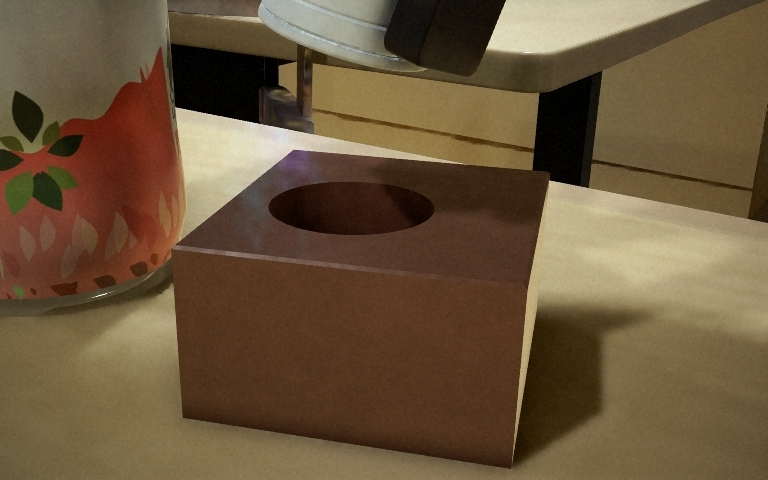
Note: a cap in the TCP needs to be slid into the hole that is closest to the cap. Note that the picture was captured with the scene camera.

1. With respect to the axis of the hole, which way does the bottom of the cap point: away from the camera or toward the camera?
away
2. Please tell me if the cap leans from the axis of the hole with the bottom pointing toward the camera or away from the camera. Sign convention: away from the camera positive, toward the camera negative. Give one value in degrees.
4
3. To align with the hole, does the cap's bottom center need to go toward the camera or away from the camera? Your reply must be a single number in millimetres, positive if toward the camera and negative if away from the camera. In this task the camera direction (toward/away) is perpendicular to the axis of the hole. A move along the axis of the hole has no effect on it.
-6
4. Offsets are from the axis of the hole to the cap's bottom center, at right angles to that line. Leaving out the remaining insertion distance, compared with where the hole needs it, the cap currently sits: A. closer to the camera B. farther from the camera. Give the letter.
A
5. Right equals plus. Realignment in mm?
2 mm
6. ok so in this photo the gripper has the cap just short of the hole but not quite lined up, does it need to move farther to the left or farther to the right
farther to the right
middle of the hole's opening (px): [351, 205]
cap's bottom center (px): [345, 40]
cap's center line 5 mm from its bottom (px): [352, 13]
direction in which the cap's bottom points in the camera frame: [-0.29, 0.87, 0.40]
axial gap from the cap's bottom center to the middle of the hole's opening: 33 mm
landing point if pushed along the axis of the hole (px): [343, 215]
